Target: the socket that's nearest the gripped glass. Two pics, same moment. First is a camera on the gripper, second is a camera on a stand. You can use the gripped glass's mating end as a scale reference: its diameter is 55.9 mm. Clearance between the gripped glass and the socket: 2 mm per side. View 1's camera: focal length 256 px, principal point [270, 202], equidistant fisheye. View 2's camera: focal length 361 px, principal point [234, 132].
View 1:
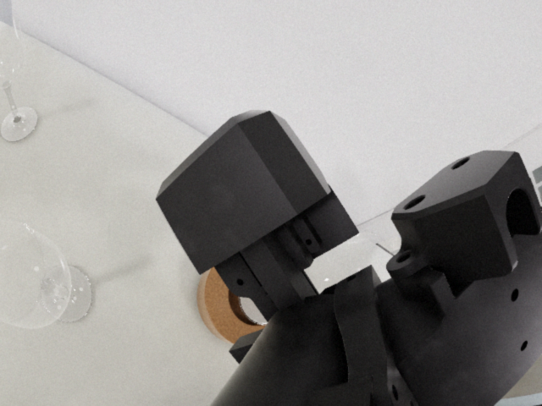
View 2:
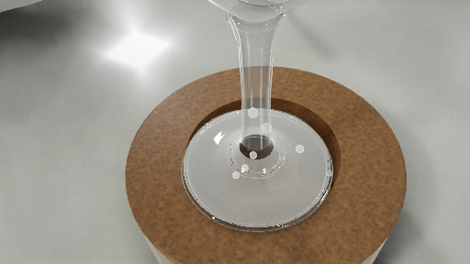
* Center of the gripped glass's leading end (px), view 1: [263, 297]
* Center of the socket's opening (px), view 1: [256, 296]
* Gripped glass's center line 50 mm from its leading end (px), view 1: [291, 292]
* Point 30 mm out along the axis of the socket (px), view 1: [271, 293]
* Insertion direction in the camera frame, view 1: [-0.50, 0.39, 0.77]
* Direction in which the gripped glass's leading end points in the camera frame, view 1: [-0.49, 0.40, 0.77]
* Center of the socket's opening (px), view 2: [262, 149]
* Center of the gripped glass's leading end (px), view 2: [256, 164]
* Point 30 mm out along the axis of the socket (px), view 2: [262, 92]
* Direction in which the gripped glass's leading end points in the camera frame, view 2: [0.04, 0.67, 0.74]
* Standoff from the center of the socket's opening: 0.3 mm
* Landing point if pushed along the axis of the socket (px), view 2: [256, 165]
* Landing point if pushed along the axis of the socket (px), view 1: [263, 297]

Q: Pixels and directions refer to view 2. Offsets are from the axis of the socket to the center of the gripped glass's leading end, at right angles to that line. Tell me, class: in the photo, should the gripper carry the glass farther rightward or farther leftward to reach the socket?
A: It should carry it farther rightward.

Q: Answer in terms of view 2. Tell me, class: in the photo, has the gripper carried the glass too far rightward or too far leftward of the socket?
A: It has carried it too far leftward.

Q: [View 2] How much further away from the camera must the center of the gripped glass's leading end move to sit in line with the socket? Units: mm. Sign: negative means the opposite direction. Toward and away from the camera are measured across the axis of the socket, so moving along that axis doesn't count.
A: 7.5

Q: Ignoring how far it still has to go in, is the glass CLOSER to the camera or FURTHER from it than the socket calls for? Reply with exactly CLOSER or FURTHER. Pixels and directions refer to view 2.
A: CLOSER

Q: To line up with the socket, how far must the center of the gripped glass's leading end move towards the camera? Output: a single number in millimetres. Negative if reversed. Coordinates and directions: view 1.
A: 7.3

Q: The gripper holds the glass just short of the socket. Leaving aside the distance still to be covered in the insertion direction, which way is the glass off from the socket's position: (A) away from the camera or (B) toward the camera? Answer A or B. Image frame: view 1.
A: A
